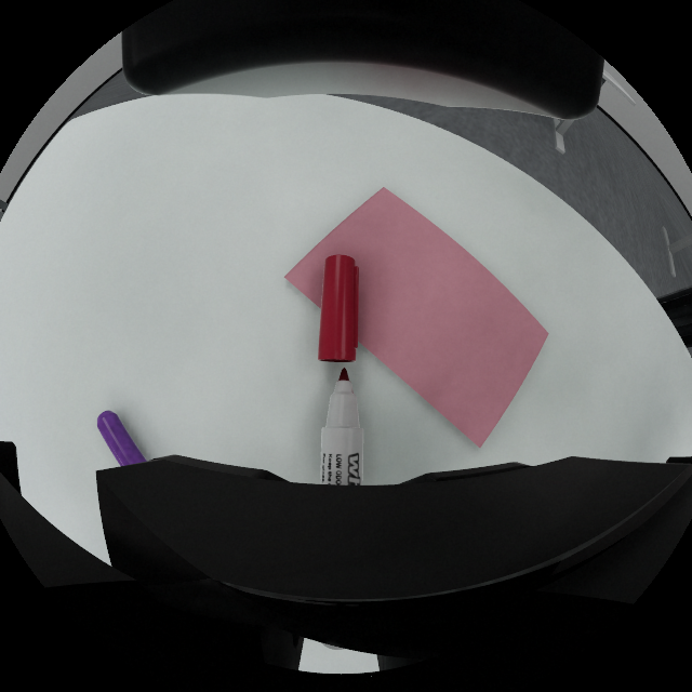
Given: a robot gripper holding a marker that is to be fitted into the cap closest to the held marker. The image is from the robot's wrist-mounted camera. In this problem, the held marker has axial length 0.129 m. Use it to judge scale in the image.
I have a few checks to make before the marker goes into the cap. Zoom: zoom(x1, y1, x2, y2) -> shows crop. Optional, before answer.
zoom(280, 320, 390, 430)
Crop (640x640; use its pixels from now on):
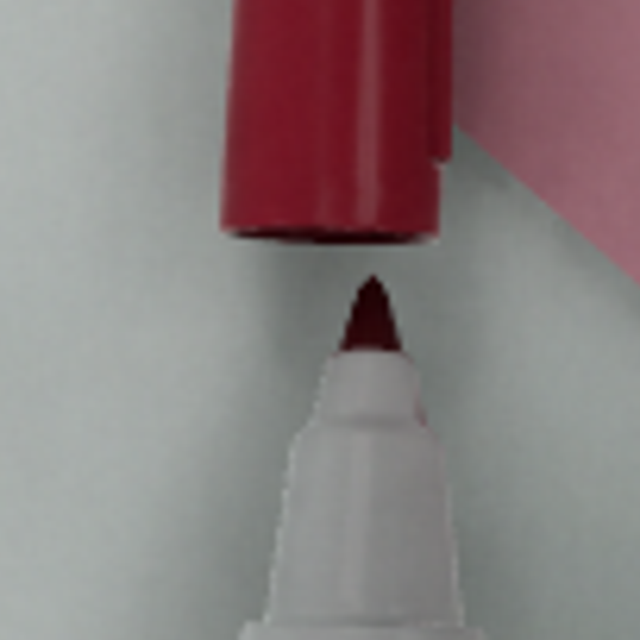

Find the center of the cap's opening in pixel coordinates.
(329, 236)

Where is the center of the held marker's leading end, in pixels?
(372, 275)

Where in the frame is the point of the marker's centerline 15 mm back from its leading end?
(367, 483)

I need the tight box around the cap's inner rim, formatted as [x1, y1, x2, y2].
[231, 228, 426, 244]

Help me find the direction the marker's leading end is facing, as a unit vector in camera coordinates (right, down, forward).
[0.02, -0.93, 0.36]

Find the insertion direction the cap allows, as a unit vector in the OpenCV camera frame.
[0.03, -0.99, 0.13]

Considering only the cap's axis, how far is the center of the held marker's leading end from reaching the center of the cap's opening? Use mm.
2.5 mm

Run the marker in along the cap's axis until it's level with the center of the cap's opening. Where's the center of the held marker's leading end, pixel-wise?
(373, 240)

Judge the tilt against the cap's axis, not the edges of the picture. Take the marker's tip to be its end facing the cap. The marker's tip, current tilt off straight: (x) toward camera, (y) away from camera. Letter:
y

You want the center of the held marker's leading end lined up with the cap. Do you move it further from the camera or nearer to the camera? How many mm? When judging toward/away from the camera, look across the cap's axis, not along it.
Unclear from this view: somewhere between 22.0 mm nearer and 2.0 mm further. I'd look again from closer, or from another side.

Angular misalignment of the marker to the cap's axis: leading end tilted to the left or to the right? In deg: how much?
0.2° right

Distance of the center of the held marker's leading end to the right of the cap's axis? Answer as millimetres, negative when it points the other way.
3.1

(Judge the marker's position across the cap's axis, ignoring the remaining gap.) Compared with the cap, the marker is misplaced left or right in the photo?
Right
